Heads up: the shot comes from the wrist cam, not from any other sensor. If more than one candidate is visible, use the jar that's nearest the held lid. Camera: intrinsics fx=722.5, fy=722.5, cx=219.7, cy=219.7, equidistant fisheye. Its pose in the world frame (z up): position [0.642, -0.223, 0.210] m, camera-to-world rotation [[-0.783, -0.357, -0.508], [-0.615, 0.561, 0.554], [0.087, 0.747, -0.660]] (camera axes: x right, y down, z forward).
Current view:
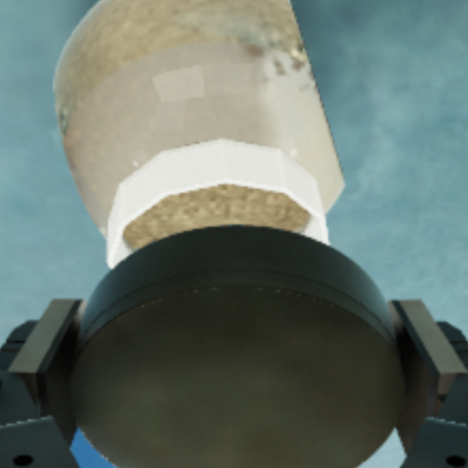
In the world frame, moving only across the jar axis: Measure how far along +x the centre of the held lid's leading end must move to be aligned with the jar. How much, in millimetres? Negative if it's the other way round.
-11.1
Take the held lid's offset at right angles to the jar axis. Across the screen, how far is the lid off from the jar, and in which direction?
1.3 mm to the right
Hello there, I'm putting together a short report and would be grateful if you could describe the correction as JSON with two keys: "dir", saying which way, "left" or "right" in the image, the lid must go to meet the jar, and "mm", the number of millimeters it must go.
{"dir": "left", "mm": 1.3}
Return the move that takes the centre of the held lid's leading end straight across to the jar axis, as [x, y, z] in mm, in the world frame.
[-11.1, 14.1, 0.0]
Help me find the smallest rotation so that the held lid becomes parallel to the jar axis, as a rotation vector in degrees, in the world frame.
[-6, -13, 0]
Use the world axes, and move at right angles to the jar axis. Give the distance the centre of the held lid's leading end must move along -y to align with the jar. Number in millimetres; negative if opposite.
-14.1
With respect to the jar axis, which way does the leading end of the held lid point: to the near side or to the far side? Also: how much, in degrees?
far side, 13°
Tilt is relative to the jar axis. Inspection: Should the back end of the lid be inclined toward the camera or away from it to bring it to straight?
The back end should be inclined 13° away from the camera.
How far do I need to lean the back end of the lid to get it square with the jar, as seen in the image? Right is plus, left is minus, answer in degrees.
5°
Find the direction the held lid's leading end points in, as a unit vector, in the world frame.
[-0.22, 0.11, -0.97]
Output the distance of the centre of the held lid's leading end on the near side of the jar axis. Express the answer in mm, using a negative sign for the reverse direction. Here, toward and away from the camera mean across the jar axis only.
17.9
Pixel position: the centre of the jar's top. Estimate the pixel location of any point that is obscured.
(220, 258)
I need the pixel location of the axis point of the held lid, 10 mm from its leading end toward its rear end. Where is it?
(236, 386)
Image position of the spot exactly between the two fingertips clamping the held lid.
(237, 344)
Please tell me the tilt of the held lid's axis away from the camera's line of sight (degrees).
46°
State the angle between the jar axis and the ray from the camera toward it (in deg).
52°
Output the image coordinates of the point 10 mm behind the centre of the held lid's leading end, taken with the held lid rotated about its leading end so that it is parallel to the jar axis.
(242, 392)
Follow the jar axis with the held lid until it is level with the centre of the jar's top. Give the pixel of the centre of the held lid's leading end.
(220, 212)
